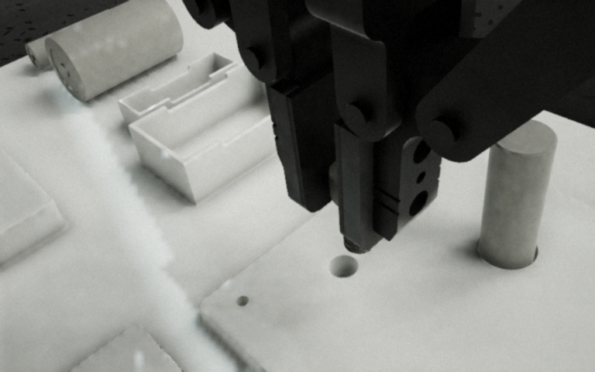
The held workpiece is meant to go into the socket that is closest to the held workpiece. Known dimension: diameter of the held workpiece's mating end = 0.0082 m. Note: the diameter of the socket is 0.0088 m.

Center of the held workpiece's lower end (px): (359, 243)
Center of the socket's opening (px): (343, 266)
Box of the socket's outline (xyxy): [328, 255, 357, 277]
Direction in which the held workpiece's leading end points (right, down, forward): [0.11, 0.68, 0.72]
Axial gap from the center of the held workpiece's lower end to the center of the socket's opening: 19 mm
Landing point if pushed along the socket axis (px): (362, 287)
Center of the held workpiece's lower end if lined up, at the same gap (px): (338, 221)
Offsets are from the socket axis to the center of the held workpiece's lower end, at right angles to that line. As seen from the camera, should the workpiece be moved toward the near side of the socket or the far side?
far
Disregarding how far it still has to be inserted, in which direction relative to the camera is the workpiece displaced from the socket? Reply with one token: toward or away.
toward
